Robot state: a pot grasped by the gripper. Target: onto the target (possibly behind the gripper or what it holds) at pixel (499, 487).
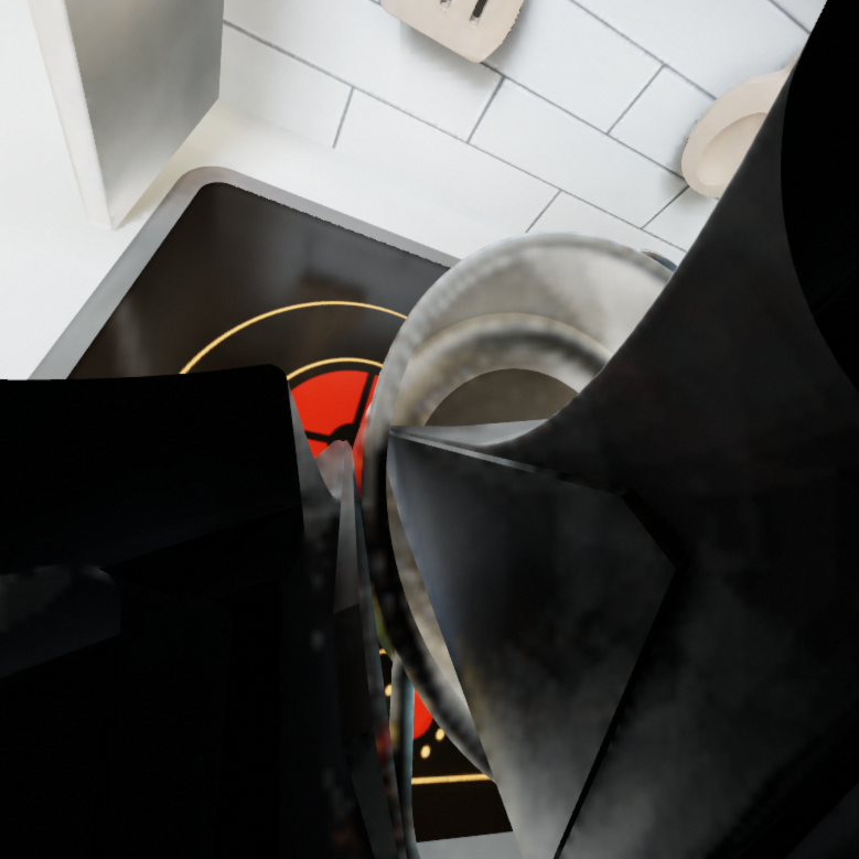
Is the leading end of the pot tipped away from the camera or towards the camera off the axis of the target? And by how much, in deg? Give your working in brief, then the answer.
If it were straight, the pot would be seen about 31° from end-on
It's seen about 30° from end-on
Its back end leans 31 - 30 = 1° towards the camera, so its leading end points away from the camera
Answer: Away, 1°

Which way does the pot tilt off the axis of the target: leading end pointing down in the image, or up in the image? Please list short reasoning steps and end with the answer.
Leading end at (529, 487)
10 mm back along its center line: (546, 482)
If it were straight, that would be at (545, 480)
The difference has a component of 2.3 px down in the image
At about 3.56 px/mm, that's 2.3 / 3.56 = 0.6 mm
Its back end leans asin(0.6 / 10) = 3° that way, so its leading end points up in the image
Answer: Up

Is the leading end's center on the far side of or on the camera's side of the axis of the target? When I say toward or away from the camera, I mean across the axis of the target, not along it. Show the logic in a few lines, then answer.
Leading end at (529, 487), target at (499, 487)
Gap along the axis ≈ 34.8 mm
Pushed straight on, it lands at (483, 508)
Its miss has a component of 21.6 px towards the camera
Scale that way ≈ 2.55 px/mm
Offset = 21.6 / 2.55 = 8.5 mm
Answer: Camera's side

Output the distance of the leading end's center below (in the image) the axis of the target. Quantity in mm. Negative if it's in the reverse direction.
4.3
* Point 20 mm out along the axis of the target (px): (524, 475)
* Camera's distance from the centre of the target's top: 19.9 cm
